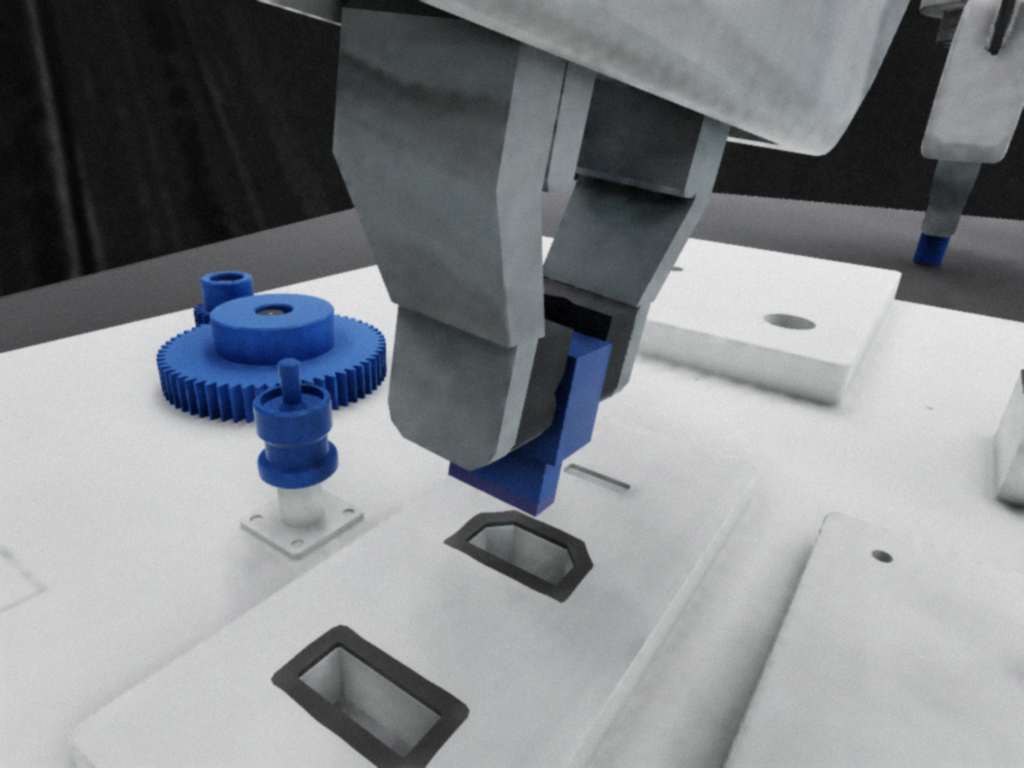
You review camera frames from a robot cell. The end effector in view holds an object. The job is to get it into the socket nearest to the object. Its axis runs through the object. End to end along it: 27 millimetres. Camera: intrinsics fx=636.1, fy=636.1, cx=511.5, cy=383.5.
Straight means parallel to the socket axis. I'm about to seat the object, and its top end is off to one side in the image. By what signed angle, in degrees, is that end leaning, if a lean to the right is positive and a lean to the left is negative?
6°

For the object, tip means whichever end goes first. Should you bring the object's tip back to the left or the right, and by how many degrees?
The right, 6°

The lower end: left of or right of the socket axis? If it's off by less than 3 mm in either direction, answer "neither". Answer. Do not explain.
left

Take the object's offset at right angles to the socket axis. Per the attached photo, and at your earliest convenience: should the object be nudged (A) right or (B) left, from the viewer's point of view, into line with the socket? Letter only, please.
A

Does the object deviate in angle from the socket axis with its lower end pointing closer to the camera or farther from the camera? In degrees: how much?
4° closer

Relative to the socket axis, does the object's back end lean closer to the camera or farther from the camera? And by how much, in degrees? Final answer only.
4° farther

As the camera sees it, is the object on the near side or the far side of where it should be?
the near side

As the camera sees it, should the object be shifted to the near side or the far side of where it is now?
the far side

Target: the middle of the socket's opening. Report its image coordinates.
[524, 547]

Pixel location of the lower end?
[503, 486]

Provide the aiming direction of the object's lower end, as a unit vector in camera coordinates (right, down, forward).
[-0.16, 0.92, 0.35]

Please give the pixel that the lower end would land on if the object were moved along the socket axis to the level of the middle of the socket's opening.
[500, 550]
